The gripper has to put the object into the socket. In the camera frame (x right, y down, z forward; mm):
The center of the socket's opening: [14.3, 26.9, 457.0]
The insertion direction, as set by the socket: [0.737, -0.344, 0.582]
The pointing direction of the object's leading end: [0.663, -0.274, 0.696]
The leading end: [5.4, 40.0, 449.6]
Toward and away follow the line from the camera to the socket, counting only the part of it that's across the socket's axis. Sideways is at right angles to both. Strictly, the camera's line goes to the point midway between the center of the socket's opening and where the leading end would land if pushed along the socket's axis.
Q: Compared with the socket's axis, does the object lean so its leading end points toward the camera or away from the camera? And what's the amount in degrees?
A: 9 degrees away
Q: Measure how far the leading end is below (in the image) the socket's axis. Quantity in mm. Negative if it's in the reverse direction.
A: +7.9
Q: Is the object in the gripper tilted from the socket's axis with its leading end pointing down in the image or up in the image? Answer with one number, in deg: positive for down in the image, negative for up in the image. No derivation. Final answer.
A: +1
